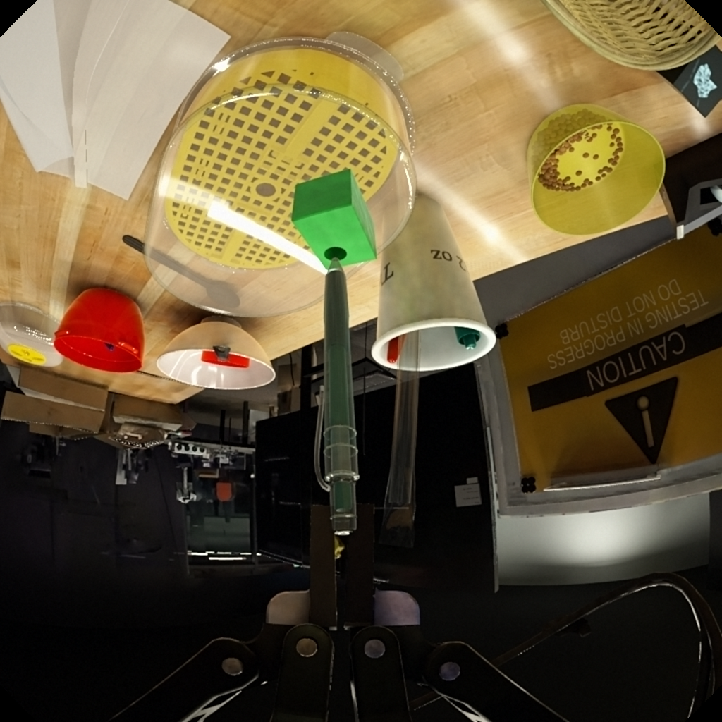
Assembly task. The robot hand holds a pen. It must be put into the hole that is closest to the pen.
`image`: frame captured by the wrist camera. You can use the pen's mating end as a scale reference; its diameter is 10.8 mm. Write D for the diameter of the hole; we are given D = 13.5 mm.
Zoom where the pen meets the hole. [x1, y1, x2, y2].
[270, 200, 400, 330]
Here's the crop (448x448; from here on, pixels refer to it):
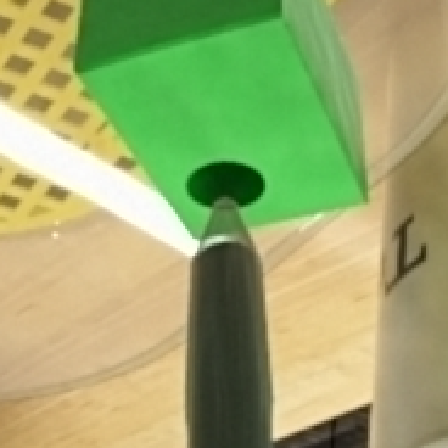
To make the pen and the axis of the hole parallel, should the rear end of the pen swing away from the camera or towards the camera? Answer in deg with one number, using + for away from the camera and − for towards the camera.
+21
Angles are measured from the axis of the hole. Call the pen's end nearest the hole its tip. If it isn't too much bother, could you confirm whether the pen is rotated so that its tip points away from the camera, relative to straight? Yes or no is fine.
Yes
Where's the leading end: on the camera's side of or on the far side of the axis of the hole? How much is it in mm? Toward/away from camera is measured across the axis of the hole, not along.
8.3 mm to the camera's side
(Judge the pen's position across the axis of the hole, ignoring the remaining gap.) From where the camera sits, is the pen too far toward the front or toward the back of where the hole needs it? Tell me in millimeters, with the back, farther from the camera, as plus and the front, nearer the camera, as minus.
-8.3 mm
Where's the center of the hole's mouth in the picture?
(225, 186)
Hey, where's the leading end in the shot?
(225, 202)
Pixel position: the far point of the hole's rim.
(225, 210)
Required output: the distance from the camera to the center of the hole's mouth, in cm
19.8 cm
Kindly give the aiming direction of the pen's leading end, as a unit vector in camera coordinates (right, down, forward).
[-0.07, -0.76, 0.65]
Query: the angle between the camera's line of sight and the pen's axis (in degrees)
32
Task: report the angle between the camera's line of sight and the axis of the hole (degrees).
51
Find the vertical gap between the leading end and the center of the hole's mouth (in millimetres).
10.0
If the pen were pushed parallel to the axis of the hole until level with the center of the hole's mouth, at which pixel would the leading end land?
(225, 154)
